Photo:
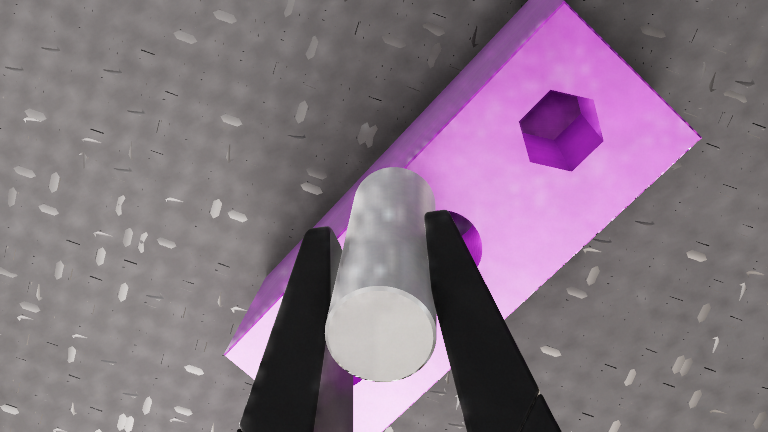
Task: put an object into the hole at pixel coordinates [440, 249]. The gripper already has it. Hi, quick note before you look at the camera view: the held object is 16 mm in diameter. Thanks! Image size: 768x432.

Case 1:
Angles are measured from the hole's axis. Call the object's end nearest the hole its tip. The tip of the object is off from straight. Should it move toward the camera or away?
away
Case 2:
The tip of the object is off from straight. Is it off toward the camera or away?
toward
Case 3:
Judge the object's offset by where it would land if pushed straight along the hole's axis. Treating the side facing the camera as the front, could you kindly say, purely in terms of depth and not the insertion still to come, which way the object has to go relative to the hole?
Toward the back
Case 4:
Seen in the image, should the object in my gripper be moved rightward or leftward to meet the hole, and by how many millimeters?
Rightward, 10.3 mm
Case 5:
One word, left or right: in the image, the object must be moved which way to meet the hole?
right
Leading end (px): (394, 204)
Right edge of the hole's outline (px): (482, 253)
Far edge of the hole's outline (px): (436, 287)
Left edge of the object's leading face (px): (354, 201)
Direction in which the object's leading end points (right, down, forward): [0.05, -0.40, 0.92]
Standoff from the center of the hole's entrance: 10.7 mm
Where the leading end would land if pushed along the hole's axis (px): (397, 189)
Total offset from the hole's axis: 16.1 mm
